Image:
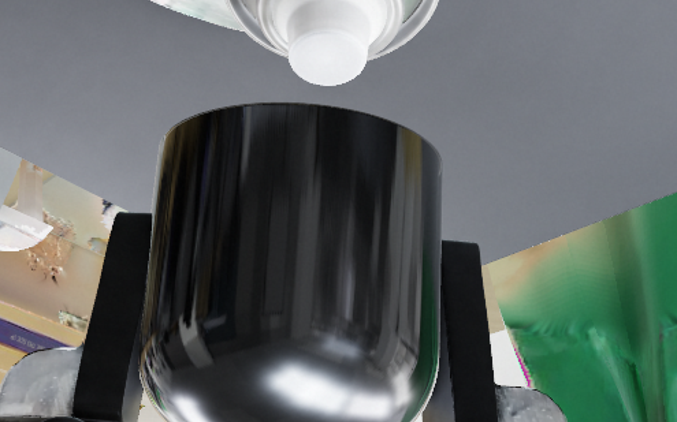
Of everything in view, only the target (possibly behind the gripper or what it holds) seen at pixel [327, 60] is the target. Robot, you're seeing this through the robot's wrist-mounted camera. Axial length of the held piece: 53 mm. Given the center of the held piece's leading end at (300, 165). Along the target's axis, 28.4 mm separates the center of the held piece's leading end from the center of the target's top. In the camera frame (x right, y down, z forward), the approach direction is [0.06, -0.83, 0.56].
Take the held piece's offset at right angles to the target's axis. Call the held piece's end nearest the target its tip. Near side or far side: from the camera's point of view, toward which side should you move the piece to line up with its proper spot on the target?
Far side
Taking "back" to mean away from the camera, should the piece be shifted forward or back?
back
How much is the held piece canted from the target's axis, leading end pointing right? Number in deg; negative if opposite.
1
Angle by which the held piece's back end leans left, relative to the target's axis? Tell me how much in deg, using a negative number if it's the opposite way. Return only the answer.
1
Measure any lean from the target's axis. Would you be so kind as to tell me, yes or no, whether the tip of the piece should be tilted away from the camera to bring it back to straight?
Yes
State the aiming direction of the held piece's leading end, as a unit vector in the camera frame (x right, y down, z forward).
[0.07, -0.94, 0.32]
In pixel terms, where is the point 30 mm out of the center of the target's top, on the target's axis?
(322, 175)
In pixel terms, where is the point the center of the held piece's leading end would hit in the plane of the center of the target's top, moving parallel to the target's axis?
(307, 57)
